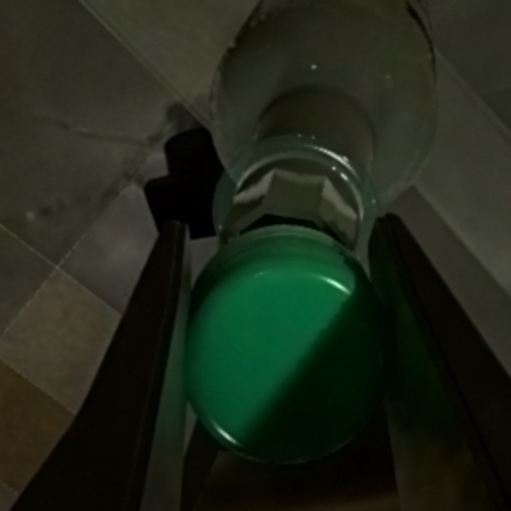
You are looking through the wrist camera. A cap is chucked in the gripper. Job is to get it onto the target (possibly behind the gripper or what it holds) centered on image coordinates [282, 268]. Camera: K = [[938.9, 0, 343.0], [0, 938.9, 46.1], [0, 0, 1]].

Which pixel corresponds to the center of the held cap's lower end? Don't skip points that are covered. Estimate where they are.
(282, 319)
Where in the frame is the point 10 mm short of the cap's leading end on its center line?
(286, 345)
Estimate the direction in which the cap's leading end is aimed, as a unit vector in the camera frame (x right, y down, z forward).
[-0.11, -0.03, 0.99]
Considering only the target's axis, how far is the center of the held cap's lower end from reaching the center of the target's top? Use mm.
7.5 mm
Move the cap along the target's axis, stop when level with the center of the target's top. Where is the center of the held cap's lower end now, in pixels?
(288, 291)
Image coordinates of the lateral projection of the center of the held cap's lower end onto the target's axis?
(275, 295)
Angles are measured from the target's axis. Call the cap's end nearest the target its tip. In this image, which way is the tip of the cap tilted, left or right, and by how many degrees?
Left, 7 degrees
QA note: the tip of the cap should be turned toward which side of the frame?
Right
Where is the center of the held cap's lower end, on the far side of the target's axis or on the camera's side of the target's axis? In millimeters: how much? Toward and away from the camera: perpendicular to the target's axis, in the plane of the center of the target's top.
3.2 mm to the far side
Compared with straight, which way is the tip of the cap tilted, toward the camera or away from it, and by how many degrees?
Away from the camera, 16°
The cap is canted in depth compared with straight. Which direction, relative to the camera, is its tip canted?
Away from the camera
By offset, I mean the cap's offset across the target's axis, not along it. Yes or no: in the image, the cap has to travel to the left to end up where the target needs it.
Yes
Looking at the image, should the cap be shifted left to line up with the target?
Yes
